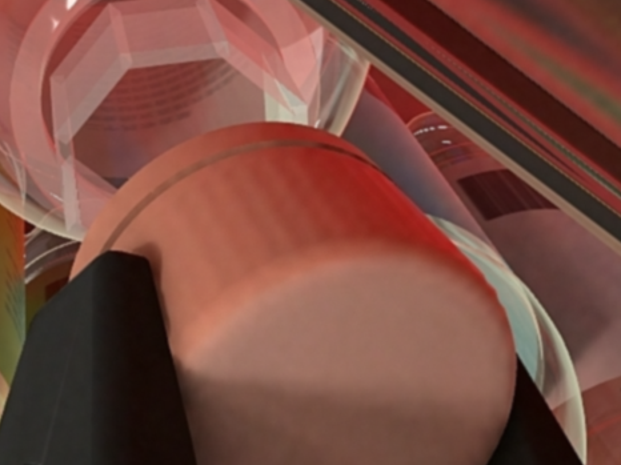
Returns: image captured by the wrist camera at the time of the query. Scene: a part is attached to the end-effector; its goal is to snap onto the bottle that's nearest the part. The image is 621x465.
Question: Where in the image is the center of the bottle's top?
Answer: (184, 169)

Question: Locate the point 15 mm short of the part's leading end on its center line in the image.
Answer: (311, 389)

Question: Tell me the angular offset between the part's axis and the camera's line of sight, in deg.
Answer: 36 degrees

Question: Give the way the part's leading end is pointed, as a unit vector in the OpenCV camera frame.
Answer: [-0.28, -0.51, 0.81]

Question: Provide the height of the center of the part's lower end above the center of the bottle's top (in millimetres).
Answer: 15.5 mm

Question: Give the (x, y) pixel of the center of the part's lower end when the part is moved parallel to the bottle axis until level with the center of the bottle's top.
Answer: (216, 216)

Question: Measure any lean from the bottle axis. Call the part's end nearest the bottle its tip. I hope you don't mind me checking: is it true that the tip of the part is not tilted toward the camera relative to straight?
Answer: No

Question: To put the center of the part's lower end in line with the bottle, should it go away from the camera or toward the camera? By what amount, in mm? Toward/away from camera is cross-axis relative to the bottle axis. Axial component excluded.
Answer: toward, 5.4 mm

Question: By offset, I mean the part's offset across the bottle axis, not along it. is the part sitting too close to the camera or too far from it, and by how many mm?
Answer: too far from the camera, 5.4 mm

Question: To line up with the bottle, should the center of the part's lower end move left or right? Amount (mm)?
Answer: left, 1.6 mm

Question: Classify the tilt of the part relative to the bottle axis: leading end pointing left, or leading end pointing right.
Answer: left
